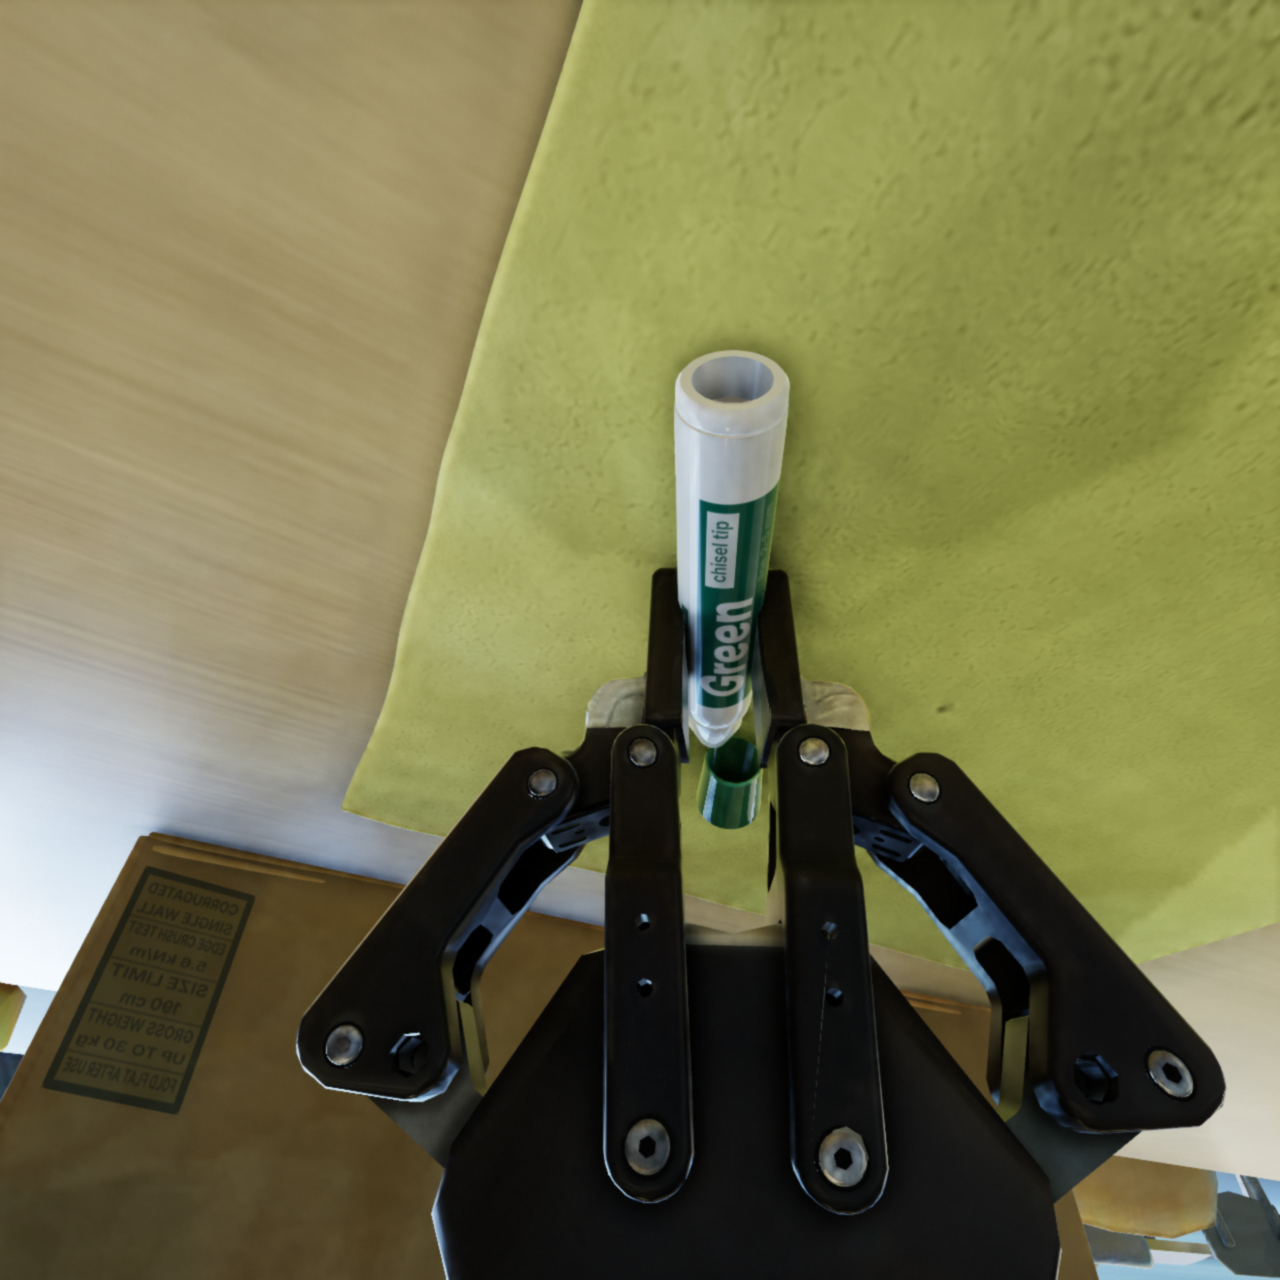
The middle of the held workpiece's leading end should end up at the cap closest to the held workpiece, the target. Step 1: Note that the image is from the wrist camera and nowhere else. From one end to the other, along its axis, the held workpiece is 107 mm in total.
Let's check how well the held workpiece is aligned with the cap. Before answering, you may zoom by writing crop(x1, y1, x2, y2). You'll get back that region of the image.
crop(570, 610, 800, 840)
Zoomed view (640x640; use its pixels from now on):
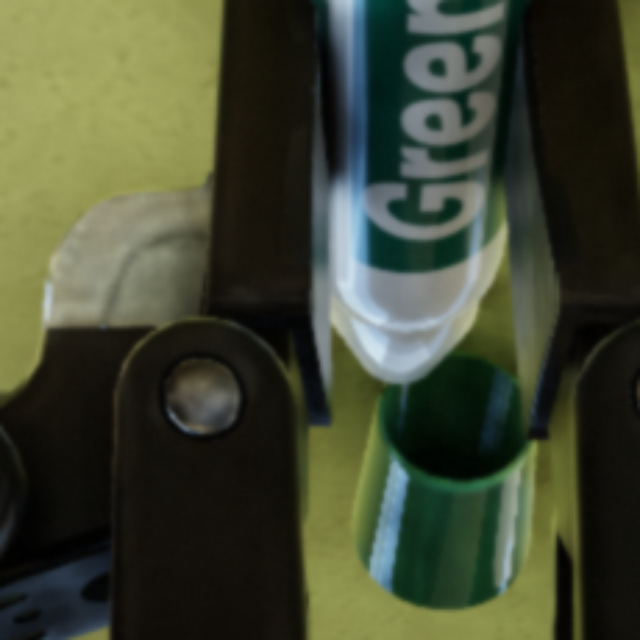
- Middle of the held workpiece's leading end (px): x=398, y=347
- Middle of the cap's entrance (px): x=456, y=416
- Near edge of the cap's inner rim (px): x=449, y=480
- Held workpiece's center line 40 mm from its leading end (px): x=411, y=99
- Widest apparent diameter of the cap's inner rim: 149 px
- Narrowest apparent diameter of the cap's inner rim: 124 px
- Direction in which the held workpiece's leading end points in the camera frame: [0.05, 0.61, 0.79]
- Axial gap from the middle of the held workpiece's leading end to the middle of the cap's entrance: 0.85 cm
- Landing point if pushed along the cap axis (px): x=393, y=395
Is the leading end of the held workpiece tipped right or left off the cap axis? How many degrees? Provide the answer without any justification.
Right, 1°
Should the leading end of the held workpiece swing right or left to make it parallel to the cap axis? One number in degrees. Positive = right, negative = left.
-1
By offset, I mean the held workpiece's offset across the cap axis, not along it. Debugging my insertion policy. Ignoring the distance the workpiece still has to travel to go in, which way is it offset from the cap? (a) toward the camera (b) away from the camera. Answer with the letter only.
b
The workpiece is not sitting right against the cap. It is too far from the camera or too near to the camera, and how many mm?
Too far from the camera, by 1.5 mm.
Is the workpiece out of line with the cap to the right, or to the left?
left
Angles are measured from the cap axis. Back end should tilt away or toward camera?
away
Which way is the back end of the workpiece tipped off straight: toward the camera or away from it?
The back end is tipped toward the camera.
